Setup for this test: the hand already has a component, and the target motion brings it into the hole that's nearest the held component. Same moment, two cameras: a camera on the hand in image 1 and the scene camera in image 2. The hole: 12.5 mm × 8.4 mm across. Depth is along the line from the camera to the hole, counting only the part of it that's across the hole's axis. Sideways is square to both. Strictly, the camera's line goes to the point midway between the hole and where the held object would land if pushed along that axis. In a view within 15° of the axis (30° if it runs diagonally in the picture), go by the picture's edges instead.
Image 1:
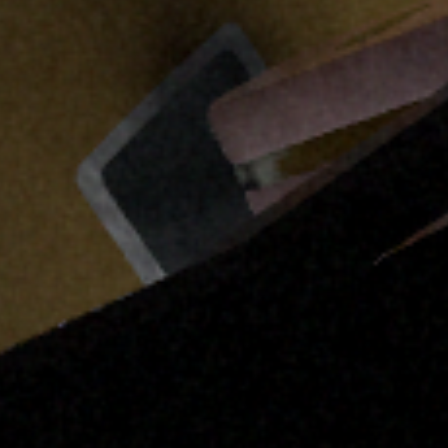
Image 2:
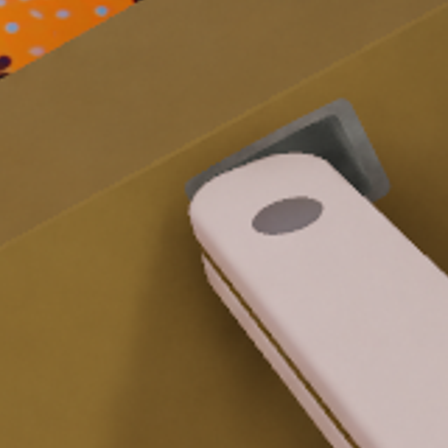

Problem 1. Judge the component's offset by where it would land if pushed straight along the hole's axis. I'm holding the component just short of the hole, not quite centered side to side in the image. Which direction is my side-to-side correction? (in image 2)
Rightward.
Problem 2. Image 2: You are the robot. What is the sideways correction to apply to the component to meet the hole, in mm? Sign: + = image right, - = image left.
+3.4 mm
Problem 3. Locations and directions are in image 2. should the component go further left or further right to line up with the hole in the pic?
further right
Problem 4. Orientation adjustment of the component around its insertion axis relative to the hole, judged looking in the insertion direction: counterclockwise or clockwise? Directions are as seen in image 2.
counterclockwise
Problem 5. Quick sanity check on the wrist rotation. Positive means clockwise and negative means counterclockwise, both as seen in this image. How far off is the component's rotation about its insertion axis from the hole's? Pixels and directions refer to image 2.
12°
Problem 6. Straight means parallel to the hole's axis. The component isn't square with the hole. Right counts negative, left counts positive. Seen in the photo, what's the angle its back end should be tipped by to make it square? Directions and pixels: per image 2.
7°
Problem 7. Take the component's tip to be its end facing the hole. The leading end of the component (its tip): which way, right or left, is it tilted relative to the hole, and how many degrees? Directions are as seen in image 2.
Left, 7°
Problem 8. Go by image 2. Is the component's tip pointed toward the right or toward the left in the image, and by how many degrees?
Toward the left, 7°
